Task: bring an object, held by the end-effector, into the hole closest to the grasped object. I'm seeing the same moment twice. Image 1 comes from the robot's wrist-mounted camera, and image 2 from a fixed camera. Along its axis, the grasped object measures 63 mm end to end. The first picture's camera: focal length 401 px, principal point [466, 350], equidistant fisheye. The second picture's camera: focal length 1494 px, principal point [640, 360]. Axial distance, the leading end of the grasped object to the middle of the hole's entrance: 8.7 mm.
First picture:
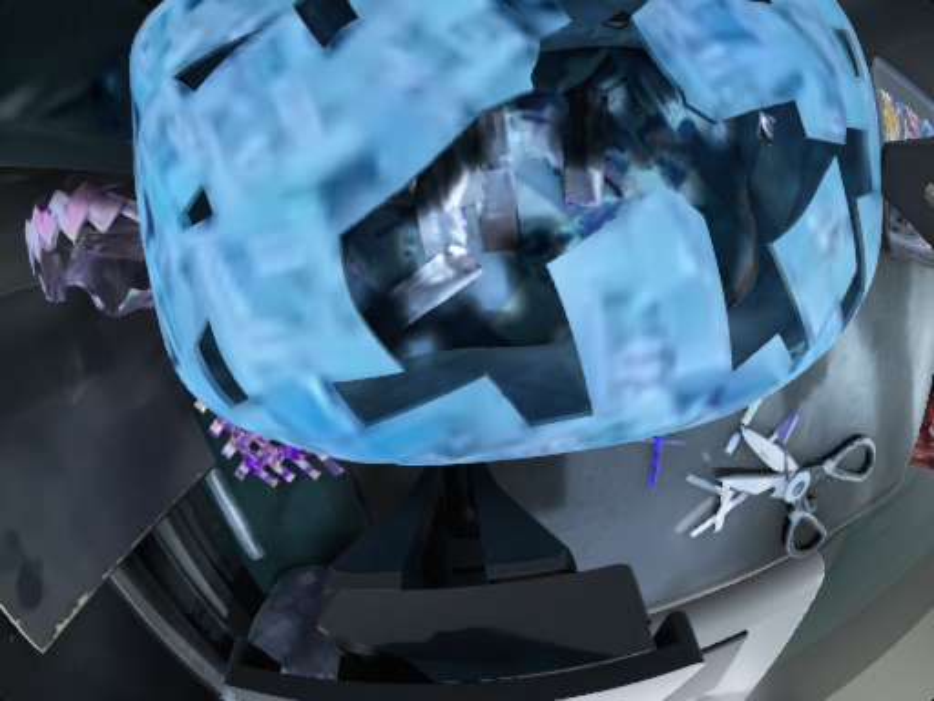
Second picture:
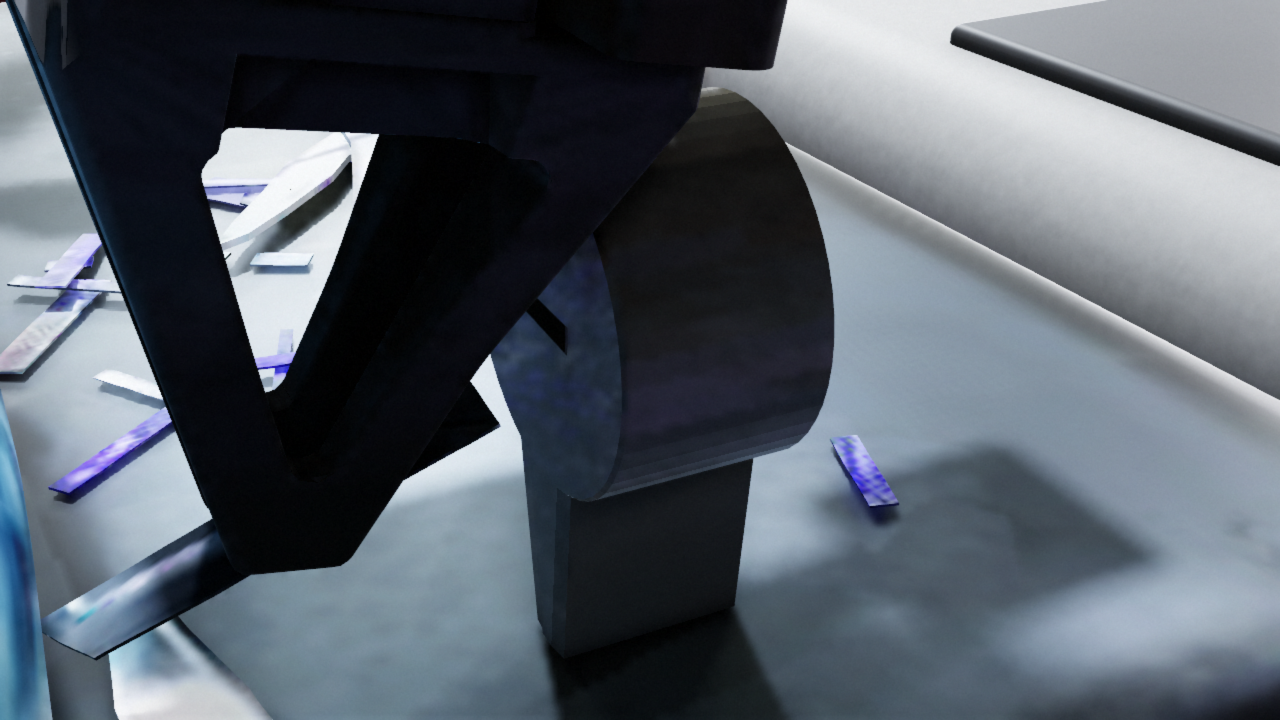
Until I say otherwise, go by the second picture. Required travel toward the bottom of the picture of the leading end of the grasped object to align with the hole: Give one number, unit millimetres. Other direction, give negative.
-9.3
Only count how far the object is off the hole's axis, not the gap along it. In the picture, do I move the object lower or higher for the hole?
Move it higher in the picture.
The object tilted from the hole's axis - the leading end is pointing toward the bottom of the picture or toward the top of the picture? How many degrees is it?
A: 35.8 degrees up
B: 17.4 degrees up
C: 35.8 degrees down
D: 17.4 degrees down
B
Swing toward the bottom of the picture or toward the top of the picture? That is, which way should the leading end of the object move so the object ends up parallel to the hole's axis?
down
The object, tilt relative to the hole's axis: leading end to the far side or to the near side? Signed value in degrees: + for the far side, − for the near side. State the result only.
-10.7
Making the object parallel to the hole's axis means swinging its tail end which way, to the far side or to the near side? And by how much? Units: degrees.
near side, 10.7 degrees
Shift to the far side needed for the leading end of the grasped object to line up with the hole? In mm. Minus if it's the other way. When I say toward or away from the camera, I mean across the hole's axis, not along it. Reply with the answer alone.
-4.4
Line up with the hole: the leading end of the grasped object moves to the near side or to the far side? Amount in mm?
near side, 4.4 mm
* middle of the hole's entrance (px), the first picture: [471, 570]
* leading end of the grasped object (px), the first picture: [467, 538]
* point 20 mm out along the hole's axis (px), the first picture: [465, 535]
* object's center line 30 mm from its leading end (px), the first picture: [459, 469]
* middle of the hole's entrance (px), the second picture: [539, 313]
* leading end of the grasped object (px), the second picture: [482, 397]
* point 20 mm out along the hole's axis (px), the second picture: [392, 343]
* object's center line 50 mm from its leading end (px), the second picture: [136, 598]
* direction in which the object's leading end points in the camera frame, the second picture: [0.85, -0.50, 0.20]
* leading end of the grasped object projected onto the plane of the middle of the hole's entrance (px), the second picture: [543, 383]
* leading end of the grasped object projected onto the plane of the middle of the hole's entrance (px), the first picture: [469, 553]
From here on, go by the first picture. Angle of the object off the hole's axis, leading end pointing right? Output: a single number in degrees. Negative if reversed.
-2.5
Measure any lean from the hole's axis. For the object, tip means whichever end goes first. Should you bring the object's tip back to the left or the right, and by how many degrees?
The right, 2.5°
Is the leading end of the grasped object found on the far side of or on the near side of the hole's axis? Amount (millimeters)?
far side, 10.3 mm
